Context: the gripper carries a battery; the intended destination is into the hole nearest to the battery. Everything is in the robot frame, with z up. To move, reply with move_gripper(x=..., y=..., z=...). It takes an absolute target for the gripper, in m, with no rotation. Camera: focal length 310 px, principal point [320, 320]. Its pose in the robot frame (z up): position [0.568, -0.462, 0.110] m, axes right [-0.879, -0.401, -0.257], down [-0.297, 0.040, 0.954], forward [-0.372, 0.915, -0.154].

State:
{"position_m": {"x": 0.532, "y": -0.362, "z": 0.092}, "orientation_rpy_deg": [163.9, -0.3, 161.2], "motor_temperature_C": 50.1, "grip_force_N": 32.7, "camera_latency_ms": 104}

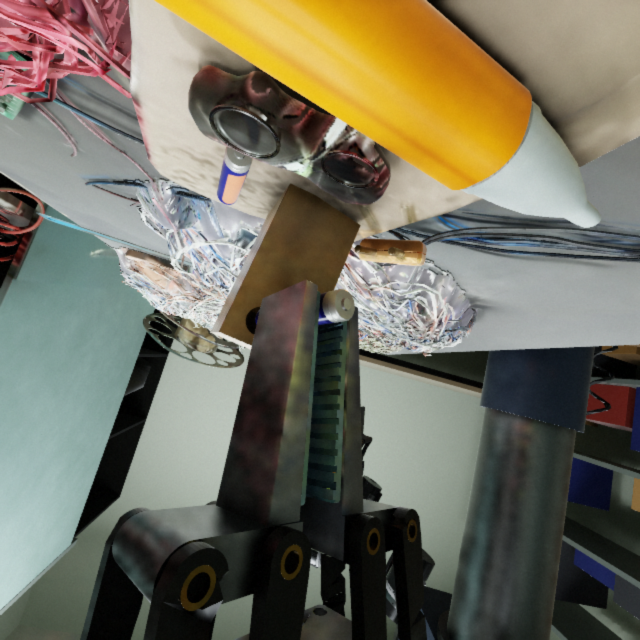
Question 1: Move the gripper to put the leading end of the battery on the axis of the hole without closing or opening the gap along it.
move_gripper(x=0.533, y=-0.362, z=0.092)
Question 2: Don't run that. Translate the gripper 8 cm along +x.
move_gripper(x=0.612, y=-0.362, z=0.092)
